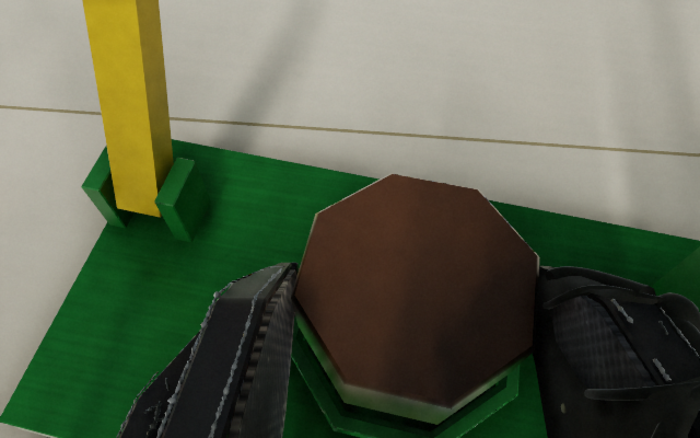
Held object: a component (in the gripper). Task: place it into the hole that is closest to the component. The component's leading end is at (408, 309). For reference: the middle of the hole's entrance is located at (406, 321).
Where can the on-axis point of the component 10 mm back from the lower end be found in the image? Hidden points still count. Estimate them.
(413, 291)
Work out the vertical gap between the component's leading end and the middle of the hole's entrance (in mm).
12.6
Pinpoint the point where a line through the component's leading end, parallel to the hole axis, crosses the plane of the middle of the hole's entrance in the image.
(403, 329)
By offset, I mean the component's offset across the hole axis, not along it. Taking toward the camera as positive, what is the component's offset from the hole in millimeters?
2.1 mm
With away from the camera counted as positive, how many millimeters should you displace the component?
2.1 mm
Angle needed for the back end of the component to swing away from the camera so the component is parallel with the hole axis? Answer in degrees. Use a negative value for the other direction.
1
